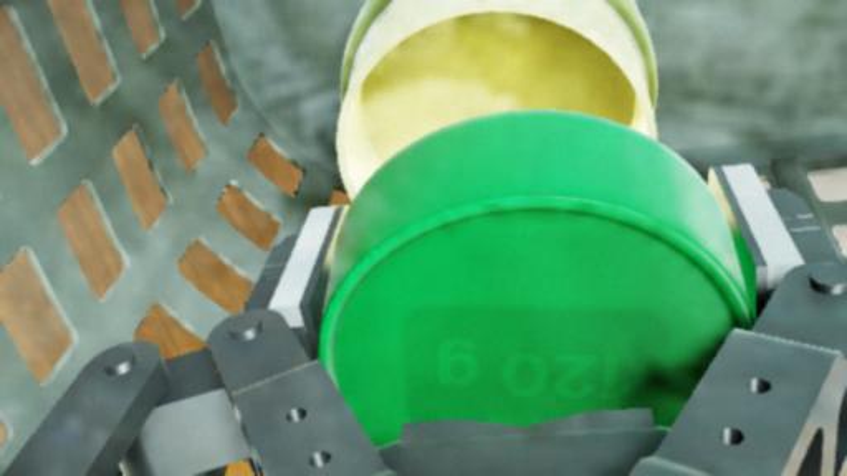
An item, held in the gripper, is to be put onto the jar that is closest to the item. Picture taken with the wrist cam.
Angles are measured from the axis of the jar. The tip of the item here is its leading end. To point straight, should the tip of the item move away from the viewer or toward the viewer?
away
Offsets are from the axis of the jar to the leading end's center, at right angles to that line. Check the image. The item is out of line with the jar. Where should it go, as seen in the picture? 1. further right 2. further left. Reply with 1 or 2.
2
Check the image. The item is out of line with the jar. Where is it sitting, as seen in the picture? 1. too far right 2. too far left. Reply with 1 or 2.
1
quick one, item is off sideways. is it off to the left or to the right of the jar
to the right
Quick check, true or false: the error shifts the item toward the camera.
False
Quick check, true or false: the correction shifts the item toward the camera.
True
